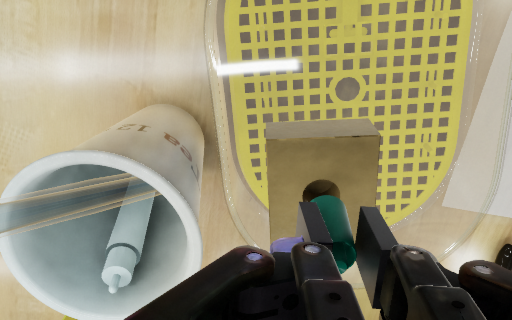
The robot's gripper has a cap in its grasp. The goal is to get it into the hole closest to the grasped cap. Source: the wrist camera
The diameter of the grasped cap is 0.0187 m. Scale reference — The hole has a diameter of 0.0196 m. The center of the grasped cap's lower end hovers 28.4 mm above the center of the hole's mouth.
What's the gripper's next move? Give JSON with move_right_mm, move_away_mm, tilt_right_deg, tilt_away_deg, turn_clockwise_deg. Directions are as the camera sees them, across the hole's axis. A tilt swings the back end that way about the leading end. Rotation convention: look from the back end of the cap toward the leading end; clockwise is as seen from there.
{"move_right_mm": 0.0, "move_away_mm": 7.3, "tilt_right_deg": 1, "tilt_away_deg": -4, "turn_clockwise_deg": 0}
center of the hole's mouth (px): (321, 196)
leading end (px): (325, 212)
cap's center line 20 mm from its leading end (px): (331, 240)
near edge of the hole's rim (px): (317, 180)
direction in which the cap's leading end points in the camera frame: [0.02, -0.46, 0.89]
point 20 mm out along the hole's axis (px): (326, 216)
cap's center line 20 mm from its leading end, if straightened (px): (331, 237)
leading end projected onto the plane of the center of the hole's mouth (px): (318, 184)
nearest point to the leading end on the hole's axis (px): (328, 226)
